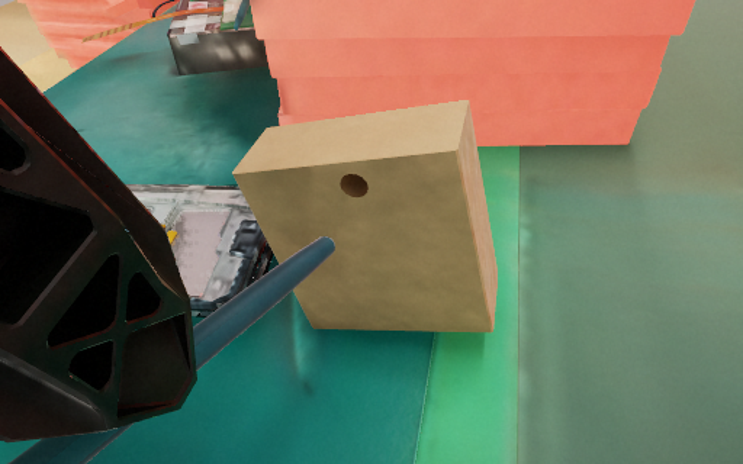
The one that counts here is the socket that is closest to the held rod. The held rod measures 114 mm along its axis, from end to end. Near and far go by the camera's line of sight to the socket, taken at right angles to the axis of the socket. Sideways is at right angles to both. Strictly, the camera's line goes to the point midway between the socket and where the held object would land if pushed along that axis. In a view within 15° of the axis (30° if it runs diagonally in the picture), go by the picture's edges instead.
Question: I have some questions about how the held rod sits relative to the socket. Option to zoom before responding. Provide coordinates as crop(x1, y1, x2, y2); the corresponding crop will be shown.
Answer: crop(250, 130, 480, 360)
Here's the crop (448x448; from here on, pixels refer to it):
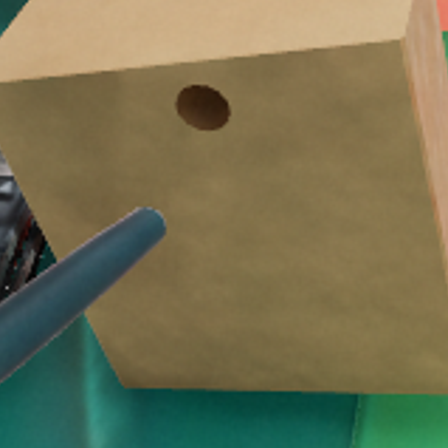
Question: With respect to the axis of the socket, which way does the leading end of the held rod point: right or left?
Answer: right
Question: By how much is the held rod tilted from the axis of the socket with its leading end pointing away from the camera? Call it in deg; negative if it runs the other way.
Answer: 8
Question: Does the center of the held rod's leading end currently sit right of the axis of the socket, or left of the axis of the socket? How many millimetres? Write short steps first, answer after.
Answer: Leading end at [153, 221], socket at [202, 108]
Gap along the axis ≈ 25.0 mm
Pushed straight in, it lands at [204, 109]
Its miss has a component of 1.5 px right
Scale that way ≈ 6.72 px/mm
Offset = 1.5 / 6.72 = 0.2 mm
So: 0.2 mm right
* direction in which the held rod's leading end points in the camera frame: [0.47, -0.40, 0.79]
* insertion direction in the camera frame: [0.24, -0.65, 0.72]
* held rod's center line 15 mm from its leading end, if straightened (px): [115, 305]
